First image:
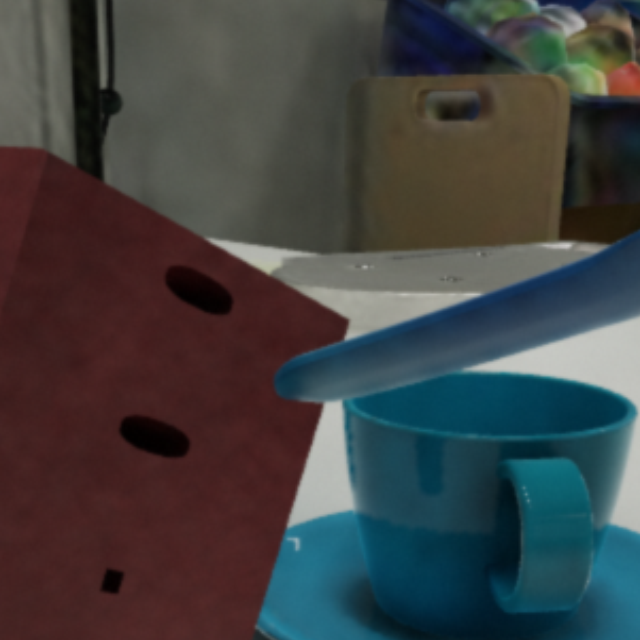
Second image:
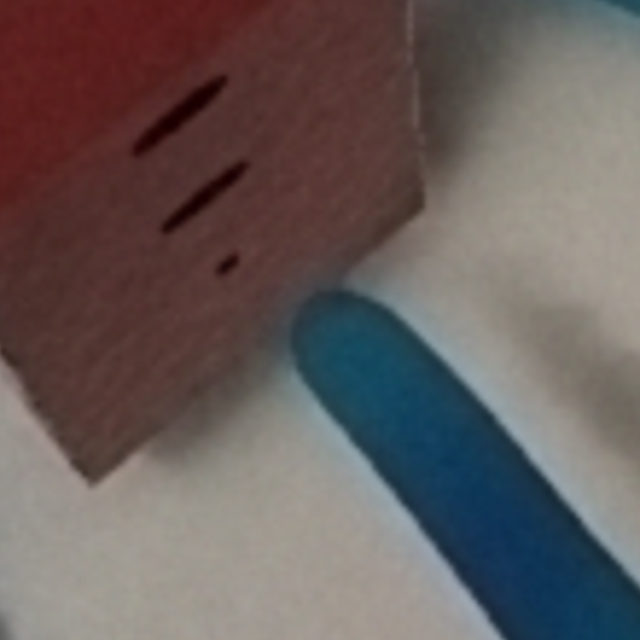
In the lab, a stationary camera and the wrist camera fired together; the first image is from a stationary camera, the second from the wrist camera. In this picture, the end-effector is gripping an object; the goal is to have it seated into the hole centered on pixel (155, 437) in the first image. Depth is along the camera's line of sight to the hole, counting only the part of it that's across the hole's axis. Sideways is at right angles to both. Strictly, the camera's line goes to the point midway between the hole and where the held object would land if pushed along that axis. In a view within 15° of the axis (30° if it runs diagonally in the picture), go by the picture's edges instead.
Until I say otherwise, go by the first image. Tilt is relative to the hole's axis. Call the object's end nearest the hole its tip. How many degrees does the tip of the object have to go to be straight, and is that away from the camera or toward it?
4°, toward the camera

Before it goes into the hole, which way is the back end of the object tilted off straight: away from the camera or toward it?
The back end is tilted 4° toward the camera.

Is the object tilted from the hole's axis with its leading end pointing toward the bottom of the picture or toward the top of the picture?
down

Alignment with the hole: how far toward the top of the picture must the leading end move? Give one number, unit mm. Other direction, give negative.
-9.5

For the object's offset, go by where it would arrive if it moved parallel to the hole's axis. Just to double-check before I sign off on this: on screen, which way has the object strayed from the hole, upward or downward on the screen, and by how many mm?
Upward, 9.5 mm
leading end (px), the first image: [284, 390]
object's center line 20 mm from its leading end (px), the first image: [413, 351]
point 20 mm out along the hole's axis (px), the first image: [261, 466]
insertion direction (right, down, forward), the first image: [-0.74, -0.26, 0.63]
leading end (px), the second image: [312, 303]
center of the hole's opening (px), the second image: [205, 196]
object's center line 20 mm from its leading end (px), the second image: [416, 428]
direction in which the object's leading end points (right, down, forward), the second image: [-0.45, -0.47, 0.76]
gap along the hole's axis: 21.1 mm
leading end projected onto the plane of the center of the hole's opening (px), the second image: [185, 167]
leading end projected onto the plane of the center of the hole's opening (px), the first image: [170, 366]

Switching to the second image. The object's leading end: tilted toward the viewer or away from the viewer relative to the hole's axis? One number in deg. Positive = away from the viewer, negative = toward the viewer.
21

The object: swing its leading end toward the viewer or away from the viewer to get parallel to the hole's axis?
toward
